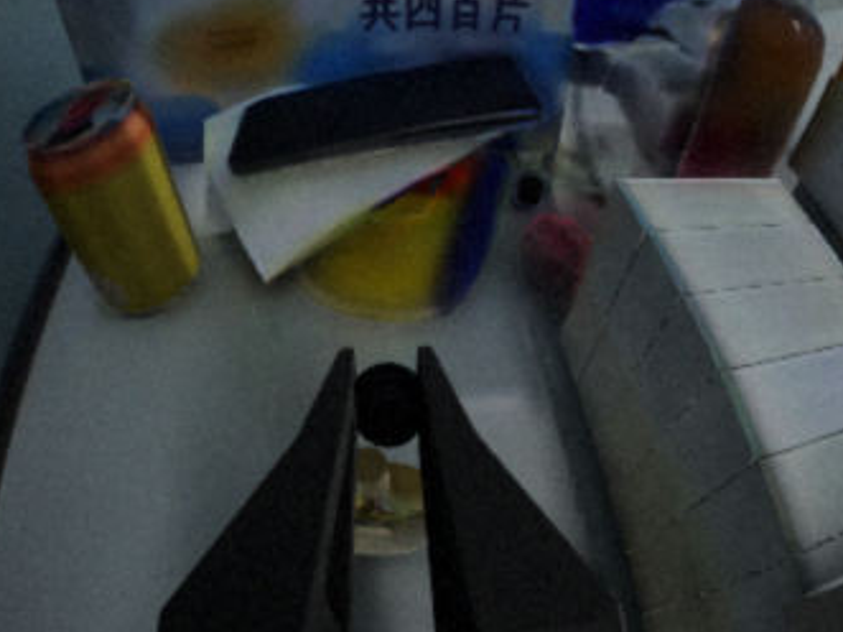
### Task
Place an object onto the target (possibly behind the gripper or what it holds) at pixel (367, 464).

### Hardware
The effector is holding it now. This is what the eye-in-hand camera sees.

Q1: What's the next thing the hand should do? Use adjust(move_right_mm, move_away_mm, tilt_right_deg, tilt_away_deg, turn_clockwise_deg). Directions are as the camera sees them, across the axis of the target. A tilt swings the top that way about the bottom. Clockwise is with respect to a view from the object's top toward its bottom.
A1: adjust(-6.8, 2.5, -2, -12, 0)
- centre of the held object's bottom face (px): (388, 423)
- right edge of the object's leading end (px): (420, 420)
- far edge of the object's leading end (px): (385, 399)
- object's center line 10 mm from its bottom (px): (388, 395)
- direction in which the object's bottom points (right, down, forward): [0.01, 0.75, 0.66]
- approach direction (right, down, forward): [0.02, 0.59, 0.80]
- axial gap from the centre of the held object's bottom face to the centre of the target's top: 30 mm
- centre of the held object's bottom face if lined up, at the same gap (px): (359, 417)
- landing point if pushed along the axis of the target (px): (391, 470)
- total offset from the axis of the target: 7 mm
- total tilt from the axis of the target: 12°
